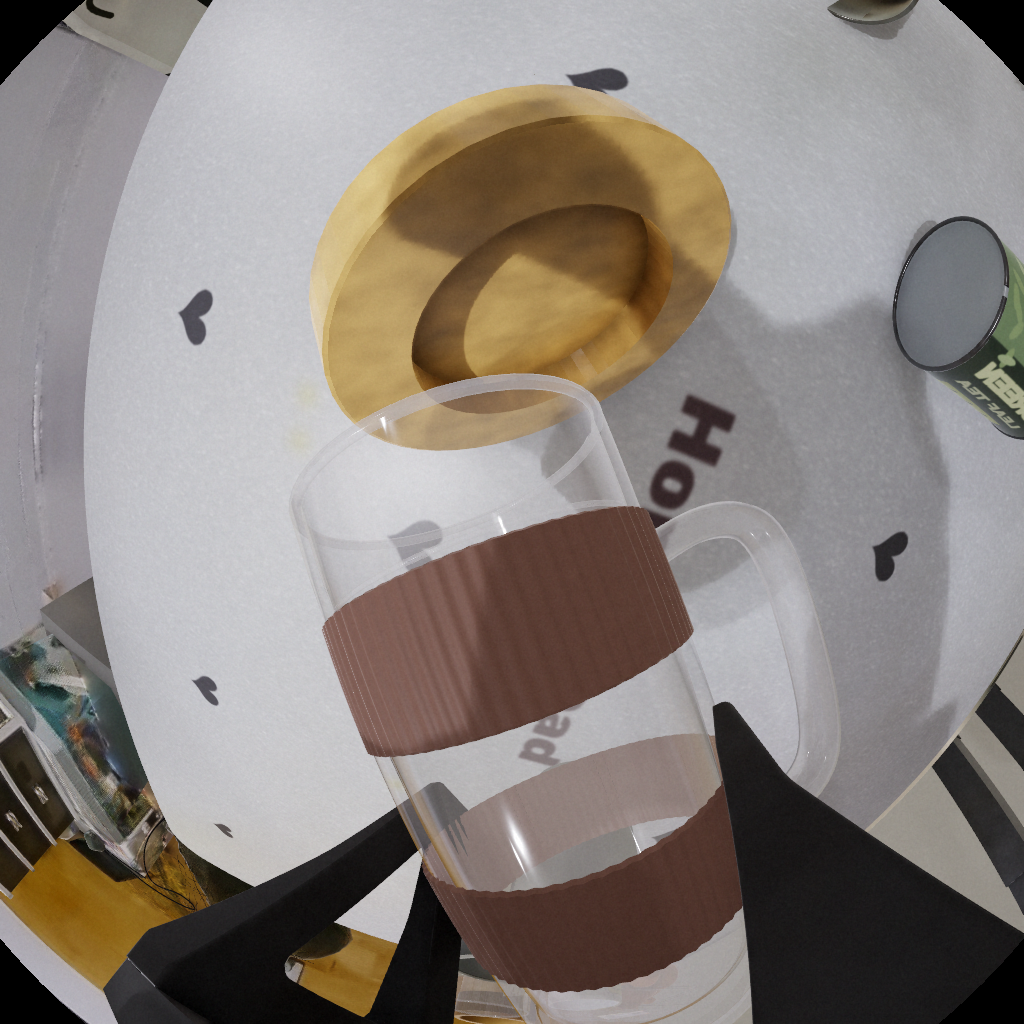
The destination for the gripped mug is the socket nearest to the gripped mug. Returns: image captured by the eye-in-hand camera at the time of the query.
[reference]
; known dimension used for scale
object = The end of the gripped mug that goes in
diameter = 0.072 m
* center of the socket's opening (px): (552, 325)
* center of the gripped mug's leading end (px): (450, 476)
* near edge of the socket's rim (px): (523, 219)
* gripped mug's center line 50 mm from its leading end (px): (532, 695)
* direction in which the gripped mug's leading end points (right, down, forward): [-0.35, -0.89, 0.28]
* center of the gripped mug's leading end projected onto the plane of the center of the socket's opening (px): (413, 387)
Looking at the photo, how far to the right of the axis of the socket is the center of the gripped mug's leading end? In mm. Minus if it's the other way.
-37.8
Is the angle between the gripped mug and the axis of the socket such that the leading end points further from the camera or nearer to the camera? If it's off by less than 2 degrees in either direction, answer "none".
none
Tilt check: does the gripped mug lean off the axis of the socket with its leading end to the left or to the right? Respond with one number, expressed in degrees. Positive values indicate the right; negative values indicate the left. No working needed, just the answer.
3.1
